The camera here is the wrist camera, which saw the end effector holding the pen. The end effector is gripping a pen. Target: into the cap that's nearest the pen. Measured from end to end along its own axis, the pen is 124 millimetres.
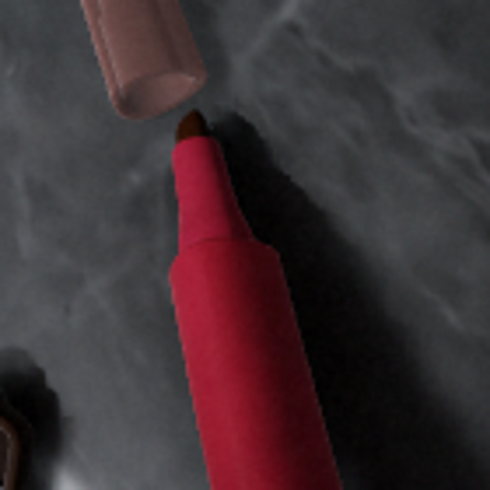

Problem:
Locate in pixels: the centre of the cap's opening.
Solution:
[157, 94]
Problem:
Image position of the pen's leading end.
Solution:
[190, 111]
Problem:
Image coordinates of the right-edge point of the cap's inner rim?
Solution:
[190, 82]
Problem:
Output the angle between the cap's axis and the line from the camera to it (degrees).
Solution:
64 degrees
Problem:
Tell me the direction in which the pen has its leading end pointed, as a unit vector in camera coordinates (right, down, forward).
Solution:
[-0.22, -0.74, 0.64]
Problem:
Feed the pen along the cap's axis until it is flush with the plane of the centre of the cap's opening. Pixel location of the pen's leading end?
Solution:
[181, 88]
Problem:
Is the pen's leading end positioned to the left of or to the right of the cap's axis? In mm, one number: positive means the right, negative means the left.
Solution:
3.8
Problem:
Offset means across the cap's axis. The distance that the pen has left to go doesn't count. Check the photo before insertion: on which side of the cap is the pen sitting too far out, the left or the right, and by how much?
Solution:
The right, 3.8 mm
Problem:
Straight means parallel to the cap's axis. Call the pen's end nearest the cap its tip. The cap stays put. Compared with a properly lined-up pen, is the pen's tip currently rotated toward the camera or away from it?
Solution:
The tip is rotated 14° away from the camera.
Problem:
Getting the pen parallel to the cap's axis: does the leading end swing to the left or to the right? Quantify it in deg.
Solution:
left, 7 degrees
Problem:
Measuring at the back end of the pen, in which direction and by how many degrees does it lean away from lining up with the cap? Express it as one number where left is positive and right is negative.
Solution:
+7°
